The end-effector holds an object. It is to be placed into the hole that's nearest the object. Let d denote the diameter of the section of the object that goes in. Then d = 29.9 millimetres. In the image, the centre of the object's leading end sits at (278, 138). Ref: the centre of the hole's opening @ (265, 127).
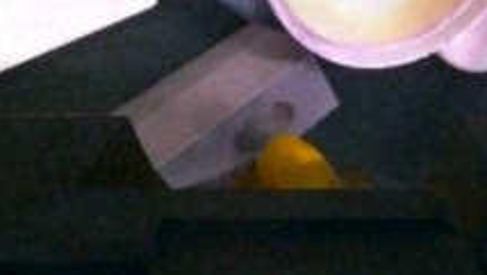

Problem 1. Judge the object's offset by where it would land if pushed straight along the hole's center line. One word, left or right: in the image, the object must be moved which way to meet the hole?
left
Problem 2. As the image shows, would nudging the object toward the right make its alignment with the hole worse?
Yes
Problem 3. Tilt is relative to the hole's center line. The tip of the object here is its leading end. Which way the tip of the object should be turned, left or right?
It should be turned to the left.
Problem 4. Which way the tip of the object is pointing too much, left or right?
It points too much to the right.
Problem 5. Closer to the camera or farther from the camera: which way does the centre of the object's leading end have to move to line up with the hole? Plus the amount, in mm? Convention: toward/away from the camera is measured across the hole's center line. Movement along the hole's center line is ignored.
Closer, 3.4 mm
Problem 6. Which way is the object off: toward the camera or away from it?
Away from the camera, 3.4 mm.
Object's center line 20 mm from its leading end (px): (291, 182)
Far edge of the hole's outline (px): (274, 142)
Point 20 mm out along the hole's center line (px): (286, 165)
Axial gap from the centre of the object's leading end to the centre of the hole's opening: 6.0 mm
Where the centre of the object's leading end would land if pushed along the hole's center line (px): (272, 127)
